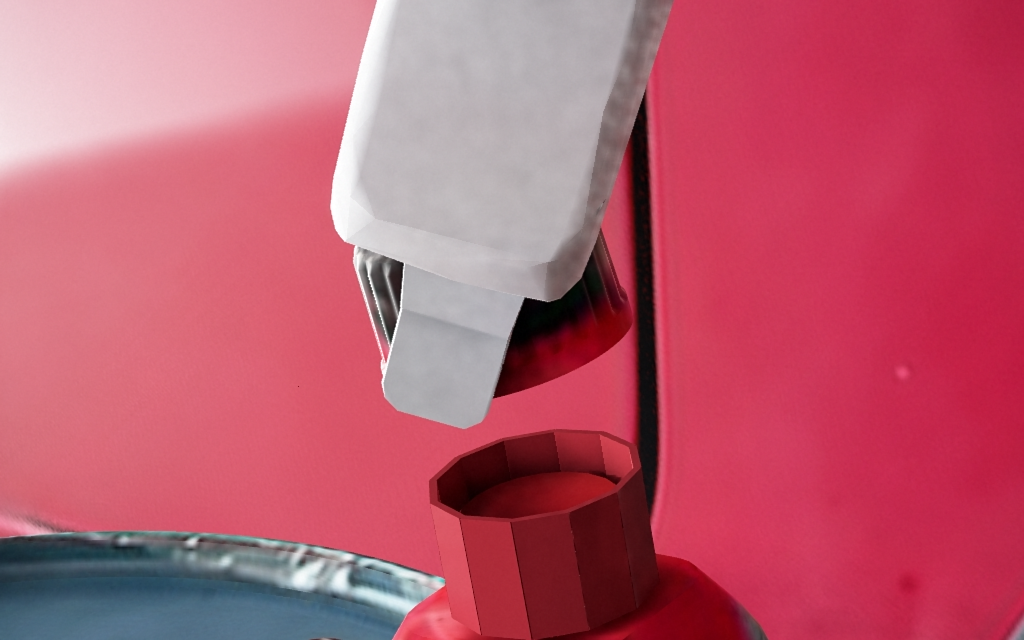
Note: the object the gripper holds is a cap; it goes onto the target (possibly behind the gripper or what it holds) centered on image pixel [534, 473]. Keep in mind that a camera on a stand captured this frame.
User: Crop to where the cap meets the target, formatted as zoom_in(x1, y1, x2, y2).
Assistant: zoom_in(260, 160, 740, 640)
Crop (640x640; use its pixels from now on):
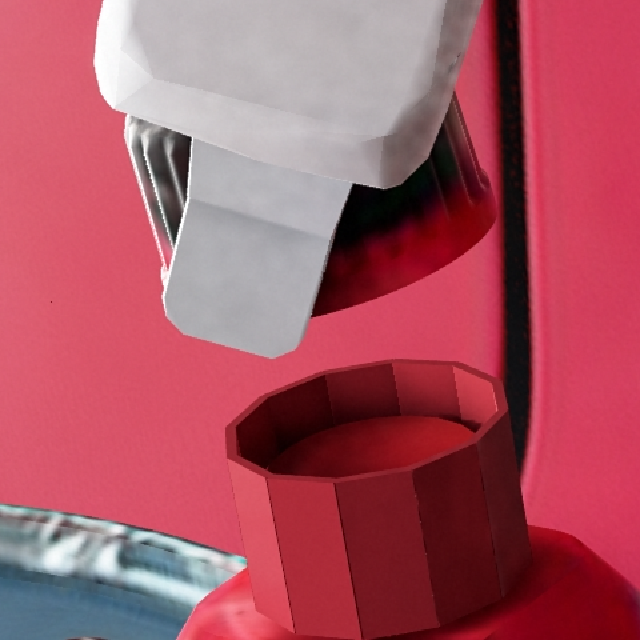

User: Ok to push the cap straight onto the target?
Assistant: No. Swing the cap's top 7° right and 2° towards the camera, pivoting on its lower end. Move the cap 1.6 mm towards the camera. Then push it straight on.
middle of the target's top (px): (365, 418)
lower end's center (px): (333, 253)
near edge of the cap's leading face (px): (342, 309)
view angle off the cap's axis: 72°
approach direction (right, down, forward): [0.16, 0.92, 0.34]
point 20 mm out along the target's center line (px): (340, 279)
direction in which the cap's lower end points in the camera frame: [0.28, 0.91, 0.30]
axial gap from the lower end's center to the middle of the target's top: 23.1 mm
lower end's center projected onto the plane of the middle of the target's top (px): (361, 414)
